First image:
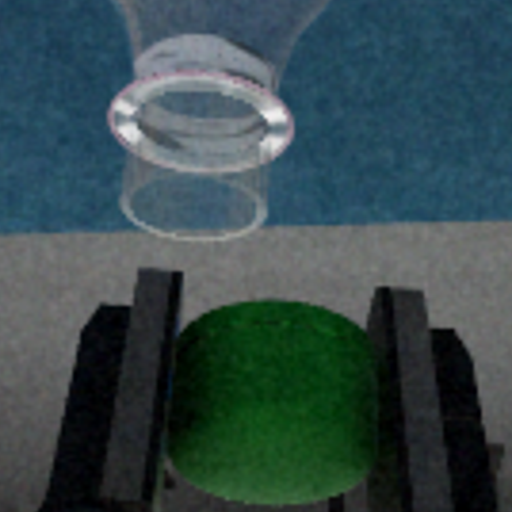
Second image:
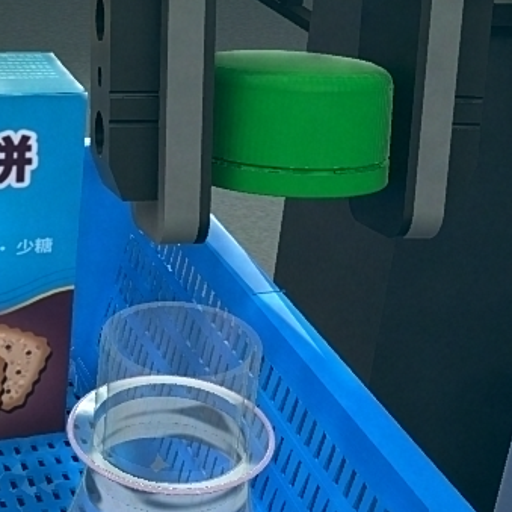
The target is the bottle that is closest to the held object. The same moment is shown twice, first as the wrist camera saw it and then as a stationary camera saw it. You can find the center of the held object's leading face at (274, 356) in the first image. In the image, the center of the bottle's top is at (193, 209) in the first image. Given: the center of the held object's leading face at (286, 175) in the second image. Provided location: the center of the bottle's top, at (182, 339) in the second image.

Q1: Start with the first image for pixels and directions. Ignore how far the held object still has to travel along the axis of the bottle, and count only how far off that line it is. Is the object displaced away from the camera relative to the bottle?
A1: No
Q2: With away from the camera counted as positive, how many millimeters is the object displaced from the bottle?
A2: -3.1 mm
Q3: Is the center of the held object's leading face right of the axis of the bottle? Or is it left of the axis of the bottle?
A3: Right
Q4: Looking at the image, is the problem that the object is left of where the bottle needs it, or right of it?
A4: It's right of it.
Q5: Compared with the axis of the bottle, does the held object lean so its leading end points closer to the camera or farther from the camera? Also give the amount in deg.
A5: 11.2° farther
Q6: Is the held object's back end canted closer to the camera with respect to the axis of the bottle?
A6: Yes
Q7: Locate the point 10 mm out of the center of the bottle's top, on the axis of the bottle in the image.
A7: (188, 263)
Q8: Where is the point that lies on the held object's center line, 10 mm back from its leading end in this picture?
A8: (272, 417)
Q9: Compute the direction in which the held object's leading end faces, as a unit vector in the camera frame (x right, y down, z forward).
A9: [0.02, -0.69, 0.72]
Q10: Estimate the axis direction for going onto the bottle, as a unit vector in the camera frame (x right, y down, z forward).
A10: [0.03, -0.82, 0.58]
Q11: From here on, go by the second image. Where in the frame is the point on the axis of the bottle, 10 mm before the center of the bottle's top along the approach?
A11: (188, 282)
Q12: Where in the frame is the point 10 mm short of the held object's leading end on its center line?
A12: (290, 109)
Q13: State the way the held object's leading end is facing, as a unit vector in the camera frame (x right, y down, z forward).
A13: [-0.07, 0.96, 0.27]
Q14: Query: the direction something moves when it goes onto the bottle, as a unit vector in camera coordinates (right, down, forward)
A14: [-0.14, 0.89, 0.44]
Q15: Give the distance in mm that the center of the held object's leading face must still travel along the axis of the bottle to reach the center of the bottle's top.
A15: 25.8 mm
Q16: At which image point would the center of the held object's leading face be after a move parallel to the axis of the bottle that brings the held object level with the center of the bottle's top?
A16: (264, 325)
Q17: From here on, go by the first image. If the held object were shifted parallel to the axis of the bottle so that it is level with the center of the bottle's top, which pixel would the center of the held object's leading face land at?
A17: (280, 205)
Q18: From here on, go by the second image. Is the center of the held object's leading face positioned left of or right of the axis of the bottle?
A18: Right
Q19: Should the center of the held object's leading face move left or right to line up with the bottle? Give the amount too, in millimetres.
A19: 12.5 mm left
